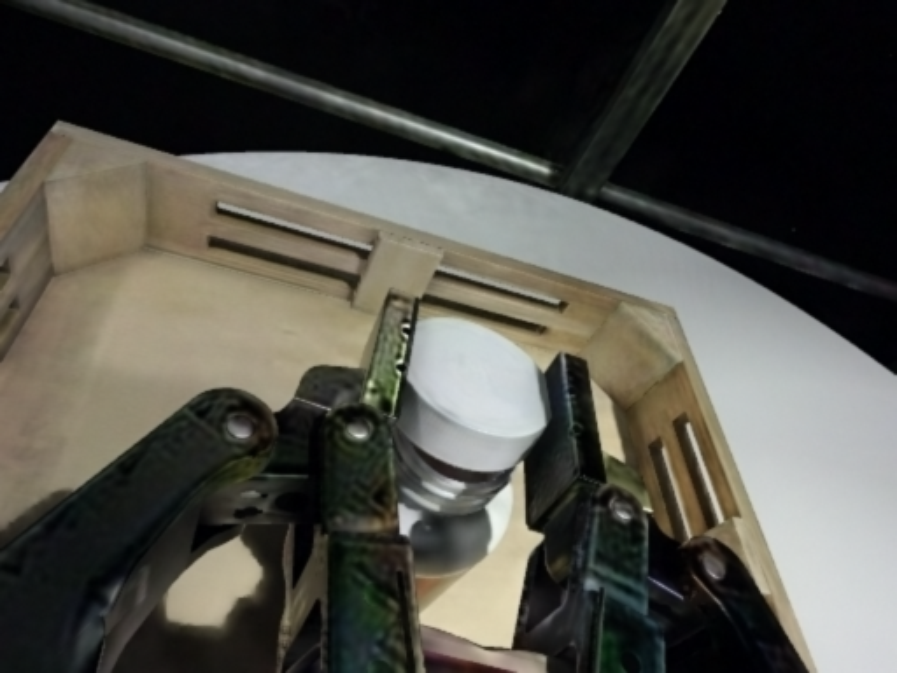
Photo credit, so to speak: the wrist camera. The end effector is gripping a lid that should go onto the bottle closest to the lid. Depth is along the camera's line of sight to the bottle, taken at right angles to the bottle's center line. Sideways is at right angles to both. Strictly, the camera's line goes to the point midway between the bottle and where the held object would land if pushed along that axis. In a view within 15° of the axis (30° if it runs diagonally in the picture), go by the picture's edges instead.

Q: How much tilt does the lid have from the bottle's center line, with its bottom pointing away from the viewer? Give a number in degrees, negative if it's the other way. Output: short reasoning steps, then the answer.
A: Bottom at [458, 405]
10 mm back along its center line: [475, 375]
If it were straight, that would be at [475, 382]
The difference has a component of 5.5 px away from the viewer
At about 3.1 px/mm, that's 5.5 / 3.1 = 1.8 mm
Its rear end leans asin(1.8 / 10) = 10° that way, so its bottom points toward the viewer
Answer: -10
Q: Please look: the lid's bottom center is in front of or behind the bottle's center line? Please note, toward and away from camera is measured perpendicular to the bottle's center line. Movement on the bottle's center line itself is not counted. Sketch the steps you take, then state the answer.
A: Bottom at [458, 405], bottle at [461, 426]
Gap along the axis ≈ 11.1 mm
Pushed straight on, it lands at [441, 429]
Its miss has a component of 14.7 px toward the viewer
Scale that way ≈ 3.04 px/mm
Offset = 14.7 / 3.04 = 4.8 mm
Answer: in front
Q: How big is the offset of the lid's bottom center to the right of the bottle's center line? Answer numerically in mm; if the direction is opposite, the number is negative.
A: -3.6
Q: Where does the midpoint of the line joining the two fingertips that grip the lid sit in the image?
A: [474, 349]
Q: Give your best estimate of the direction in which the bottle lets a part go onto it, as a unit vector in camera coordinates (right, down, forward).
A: [-0.38, 0.62, 0.69]
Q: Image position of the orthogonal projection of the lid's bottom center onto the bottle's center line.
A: [478, 402]
